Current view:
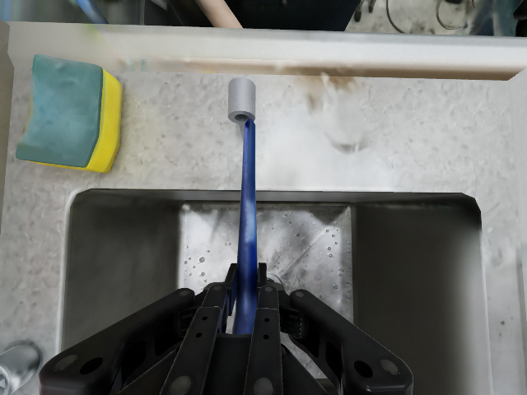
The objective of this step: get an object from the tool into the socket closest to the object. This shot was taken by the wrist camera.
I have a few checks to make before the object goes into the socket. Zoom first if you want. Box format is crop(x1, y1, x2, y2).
crop(210, 90, 310, 190)
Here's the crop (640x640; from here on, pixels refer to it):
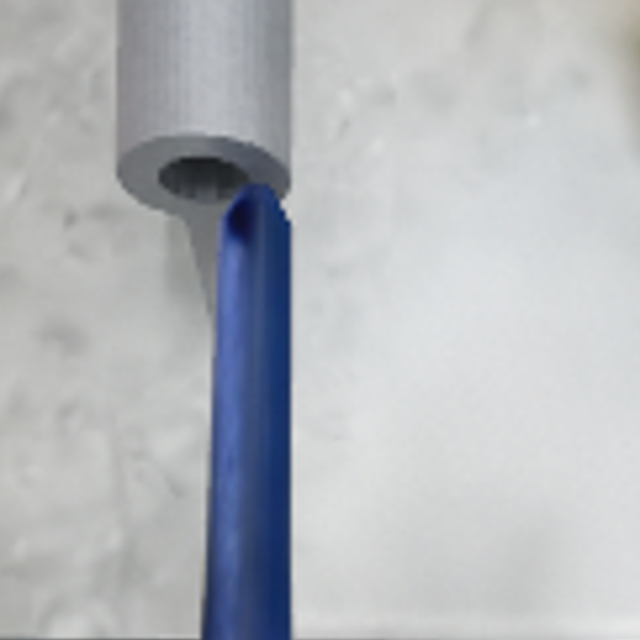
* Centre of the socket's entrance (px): [204, 180]
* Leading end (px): [256, 192]
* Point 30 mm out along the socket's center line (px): [201, 399]
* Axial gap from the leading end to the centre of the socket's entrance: 1.7 mm
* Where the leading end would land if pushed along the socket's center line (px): [256, 180]
